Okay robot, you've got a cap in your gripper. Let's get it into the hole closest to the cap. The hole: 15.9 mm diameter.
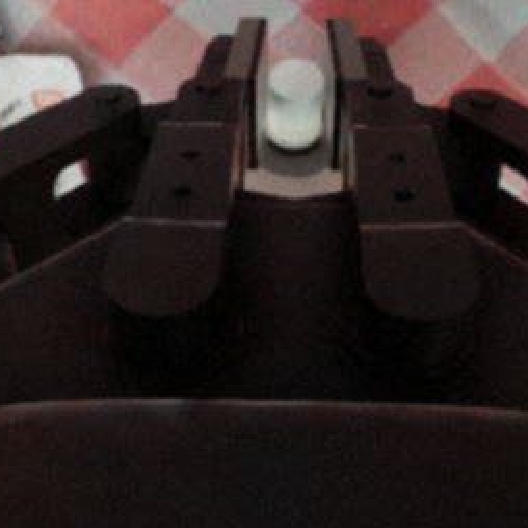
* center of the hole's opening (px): (294, 129)
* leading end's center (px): (293, 125)
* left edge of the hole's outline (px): (263, 129)
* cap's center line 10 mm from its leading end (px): (295, 101)
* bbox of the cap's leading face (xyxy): [264, 104, 321, 148]
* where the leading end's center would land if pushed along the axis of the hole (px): (293, 127)

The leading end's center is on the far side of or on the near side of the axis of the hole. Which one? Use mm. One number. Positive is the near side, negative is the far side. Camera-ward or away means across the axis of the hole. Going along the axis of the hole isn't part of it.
-1

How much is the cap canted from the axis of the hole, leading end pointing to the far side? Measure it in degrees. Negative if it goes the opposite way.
-7
